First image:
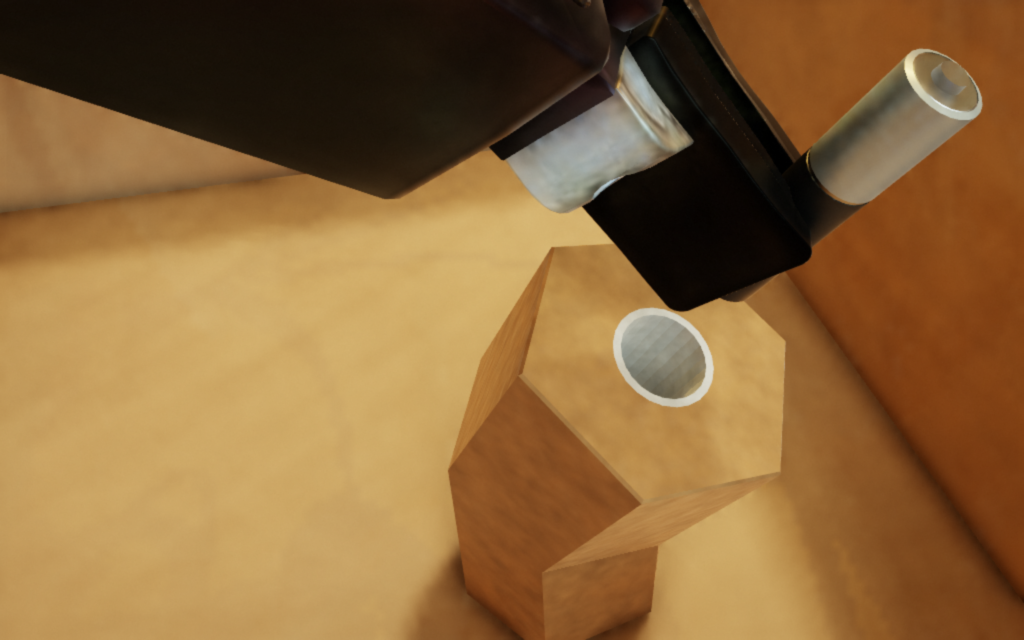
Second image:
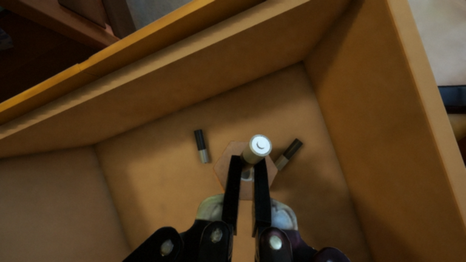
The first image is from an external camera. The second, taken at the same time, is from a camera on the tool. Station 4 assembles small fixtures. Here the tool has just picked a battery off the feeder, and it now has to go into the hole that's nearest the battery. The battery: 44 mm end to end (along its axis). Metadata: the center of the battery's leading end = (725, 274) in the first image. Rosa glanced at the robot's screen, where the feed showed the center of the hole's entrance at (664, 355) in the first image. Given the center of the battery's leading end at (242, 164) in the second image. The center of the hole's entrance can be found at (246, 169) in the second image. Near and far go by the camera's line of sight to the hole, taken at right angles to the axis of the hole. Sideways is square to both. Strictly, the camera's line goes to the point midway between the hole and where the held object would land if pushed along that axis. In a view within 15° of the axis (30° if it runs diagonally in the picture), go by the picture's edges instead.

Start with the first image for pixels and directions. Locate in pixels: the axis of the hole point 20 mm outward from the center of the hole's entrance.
(727, 293)
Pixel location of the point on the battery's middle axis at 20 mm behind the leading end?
(810, 198)
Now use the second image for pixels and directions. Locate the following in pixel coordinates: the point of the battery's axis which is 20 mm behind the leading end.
(249, 157)
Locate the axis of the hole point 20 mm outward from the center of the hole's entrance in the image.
(251, 165)
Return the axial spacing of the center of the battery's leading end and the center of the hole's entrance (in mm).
17.7
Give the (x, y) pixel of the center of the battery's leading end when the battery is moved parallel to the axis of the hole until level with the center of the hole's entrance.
(239, 168)
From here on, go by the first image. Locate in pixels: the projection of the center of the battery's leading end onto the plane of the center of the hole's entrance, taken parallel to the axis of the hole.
(670, 329)
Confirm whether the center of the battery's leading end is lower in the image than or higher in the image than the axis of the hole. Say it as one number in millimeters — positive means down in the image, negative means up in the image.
-2.3
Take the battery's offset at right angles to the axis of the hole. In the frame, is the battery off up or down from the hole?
up
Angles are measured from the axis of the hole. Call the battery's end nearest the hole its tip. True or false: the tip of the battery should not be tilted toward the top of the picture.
True
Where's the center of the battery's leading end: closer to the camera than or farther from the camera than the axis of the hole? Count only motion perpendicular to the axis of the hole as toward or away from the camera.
farther
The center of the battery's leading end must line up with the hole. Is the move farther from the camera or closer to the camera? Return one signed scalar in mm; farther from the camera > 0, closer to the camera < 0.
-5.3
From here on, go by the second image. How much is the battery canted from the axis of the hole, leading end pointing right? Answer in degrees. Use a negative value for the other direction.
-1
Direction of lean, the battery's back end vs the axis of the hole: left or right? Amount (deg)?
1° right
